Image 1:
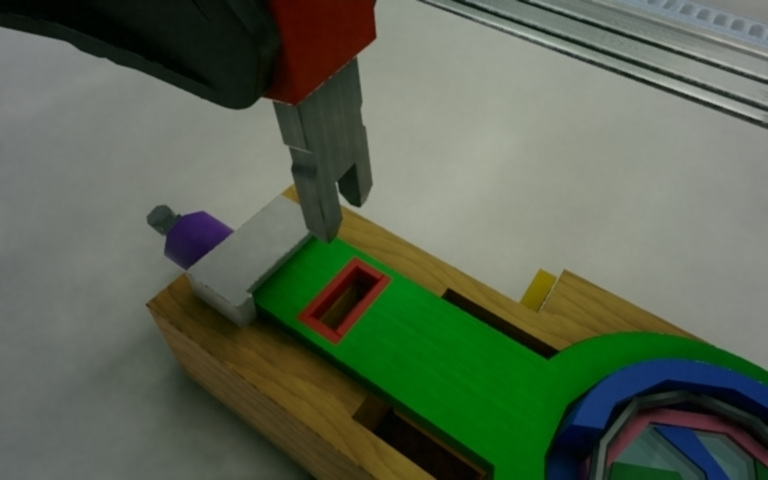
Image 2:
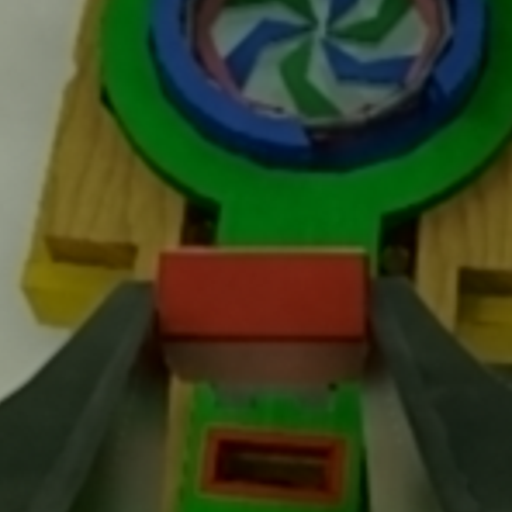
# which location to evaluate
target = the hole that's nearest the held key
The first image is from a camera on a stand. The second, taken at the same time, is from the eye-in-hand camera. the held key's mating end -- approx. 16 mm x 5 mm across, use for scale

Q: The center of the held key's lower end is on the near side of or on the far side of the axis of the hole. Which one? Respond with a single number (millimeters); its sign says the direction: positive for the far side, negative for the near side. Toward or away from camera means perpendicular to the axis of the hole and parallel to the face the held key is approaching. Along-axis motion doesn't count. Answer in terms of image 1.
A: -2
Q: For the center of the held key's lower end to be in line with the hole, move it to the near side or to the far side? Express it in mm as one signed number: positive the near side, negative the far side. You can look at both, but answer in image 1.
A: -2
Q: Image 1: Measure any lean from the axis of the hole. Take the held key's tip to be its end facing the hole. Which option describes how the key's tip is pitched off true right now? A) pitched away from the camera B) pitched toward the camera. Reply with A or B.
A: B
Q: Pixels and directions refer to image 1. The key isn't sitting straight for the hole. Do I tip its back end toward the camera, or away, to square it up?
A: Toward
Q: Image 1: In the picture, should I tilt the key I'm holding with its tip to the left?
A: Yes
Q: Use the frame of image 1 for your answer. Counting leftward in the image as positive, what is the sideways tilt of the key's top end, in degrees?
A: 8°
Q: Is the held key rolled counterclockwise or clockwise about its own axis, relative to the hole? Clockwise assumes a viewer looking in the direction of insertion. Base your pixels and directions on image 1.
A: counterclockwise
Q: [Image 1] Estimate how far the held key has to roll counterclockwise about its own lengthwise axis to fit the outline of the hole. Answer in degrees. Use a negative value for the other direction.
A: -5
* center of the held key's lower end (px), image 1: (343, 220)
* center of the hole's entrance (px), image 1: (346, 297)
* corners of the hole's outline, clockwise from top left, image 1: (356, 267), (377, 280), (334, 330), (312, 316)
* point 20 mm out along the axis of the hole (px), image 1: (346, 244)
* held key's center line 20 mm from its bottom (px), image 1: (326, 132)
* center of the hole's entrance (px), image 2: (273, 465)
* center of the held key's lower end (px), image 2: (276, 398)
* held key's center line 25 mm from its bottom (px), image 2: (271, 356)
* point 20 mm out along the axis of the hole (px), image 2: (268, 423)
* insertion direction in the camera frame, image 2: [0.04, 0.57, 0.82]
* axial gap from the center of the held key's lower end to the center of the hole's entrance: 29 mm
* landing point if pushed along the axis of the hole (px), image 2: (283, 463)
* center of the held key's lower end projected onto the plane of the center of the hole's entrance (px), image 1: (343, 303)
